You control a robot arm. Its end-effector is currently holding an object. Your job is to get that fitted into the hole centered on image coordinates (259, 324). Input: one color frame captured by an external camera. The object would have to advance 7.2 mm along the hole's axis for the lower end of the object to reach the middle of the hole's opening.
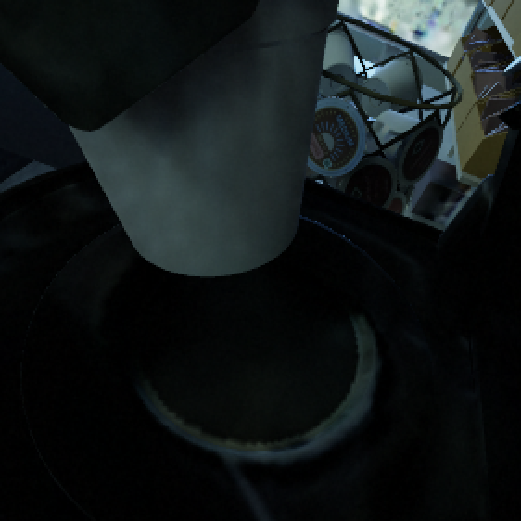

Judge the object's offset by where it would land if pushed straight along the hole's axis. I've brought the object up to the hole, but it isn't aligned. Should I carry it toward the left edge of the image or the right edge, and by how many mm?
The right edge, 13 mm
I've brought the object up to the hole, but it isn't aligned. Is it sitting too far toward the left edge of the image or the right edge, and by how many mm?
The left edge, 13 mm
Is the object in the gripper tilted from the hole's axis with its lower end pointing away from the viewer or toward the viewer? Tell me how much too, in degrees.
3.5° toward
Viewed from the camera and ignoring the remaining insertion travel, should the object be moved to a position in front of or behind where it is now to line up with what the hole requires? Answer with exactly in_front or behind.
in_front
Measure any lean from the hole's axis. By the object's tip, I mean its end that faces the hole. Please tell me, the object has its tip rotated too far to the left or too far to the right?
Too far to the right.
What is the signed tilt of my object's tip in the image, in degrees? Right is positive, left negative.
11.7°
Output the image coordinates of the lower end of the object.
(217, 222)
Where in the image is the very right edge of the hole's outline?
(376, 342)
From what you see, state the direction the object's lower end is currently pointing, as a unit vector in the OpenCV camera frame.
[-0.06, 0.63, 0.77]
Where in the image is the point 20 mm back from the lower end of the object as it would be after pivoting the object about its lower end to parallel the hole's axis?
(223, 137)
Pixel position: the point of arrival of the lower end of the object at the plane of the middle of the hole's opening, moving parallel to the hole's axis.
(215, 245)
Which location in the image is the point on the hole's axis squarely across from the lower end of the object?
(265, 304)
